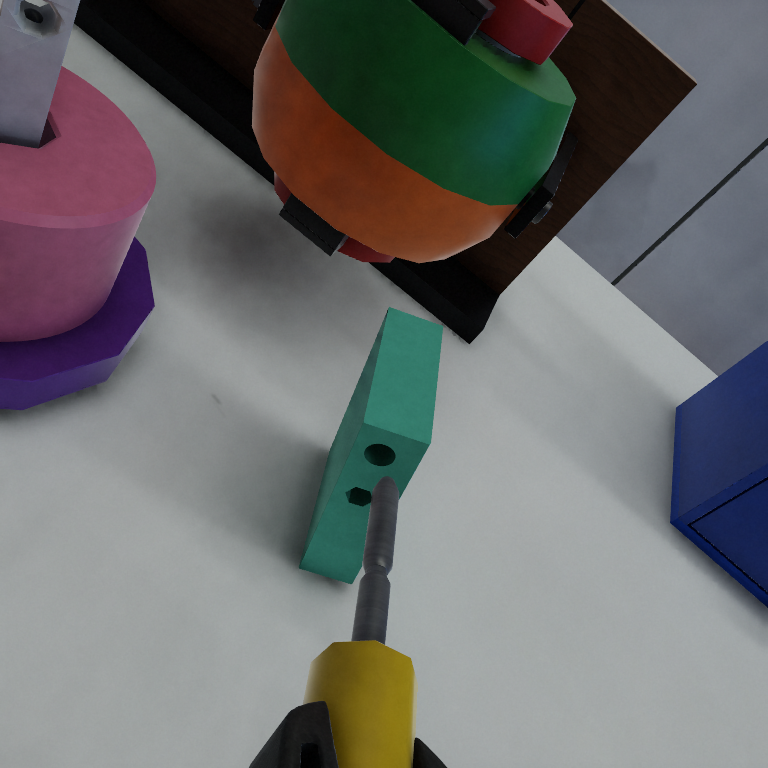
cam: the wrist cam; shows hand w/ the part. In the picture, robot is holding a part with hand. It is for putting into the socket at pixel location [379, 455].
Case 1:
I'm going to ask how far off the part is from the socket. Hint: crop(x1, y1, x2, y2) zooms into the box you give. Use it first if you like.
crop(250, 350, 540, 640)
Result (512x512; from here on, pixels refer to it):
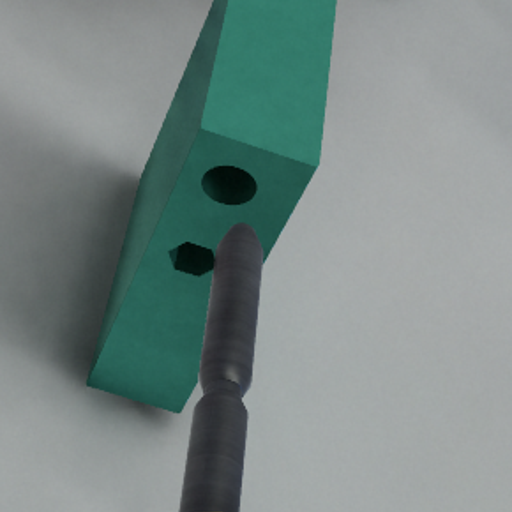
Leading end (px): [242, 231]
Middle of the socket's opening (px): [229, 185]
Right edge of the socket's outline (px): [256, 190]
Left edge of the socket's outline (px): [201, 180]
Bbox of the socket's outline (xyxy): [201, 165, 256, 205]
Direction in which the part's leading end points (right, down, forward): [0.08, -0.55, 0.83]
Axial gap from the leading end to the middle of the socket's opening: 17 mm
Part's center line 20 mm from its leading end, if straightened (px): [221, 360]
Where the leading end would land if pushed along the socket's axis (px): [257, 142]

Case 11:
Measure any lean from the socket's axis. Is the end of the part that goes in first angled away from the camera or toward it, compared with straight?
away

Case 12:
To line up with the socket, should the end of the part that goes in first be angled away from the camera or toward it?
toward

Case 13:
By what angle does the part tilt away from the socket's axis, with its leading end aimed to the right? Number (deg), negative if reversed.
-2

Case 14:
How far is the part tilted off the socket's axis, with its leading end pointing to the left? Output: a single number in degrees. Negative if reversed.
2

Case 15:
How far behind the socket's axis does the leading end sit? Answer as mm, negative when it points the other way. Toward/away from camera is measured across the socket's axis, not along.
-10

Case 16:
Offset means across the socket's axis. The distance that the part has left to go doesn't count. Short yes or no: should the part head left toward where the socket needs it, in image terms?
Yes
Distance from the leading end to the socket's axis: 10 mm
